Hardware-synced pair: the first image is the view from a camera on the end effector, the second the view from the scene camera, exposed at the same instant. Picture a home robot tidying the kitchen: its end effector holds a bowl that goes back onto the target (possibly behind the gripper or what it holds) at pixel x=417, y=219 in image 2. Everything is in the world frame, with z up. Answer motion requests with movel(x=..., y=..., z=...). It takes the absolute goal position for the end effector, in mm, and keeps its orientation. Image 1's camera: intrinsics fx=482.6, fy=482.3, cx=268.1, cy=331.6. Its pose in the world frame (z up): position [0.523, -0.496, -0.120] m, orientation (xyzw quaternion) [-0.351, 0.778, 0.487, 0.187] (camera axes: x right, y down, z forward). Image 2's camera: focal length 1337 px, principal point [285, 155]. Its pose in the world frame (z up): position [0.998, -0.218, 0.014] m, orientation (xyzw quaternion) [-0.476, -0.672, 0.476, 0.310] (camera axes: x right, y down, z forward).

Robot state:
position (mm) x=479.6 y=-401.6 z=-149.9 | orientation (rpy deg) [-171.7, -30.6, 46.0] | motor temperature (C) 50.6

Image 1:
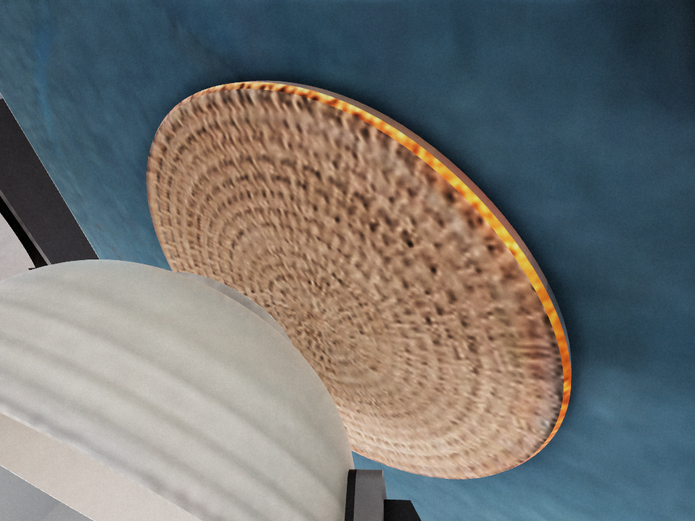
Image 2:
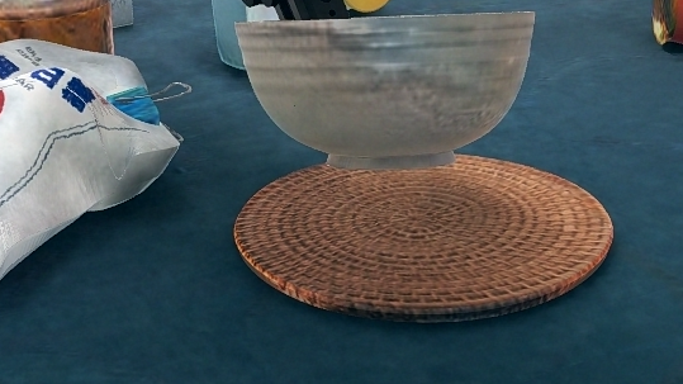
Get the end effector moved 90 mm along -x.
movel(x=389.6, y=-401.6, z=-149.9)
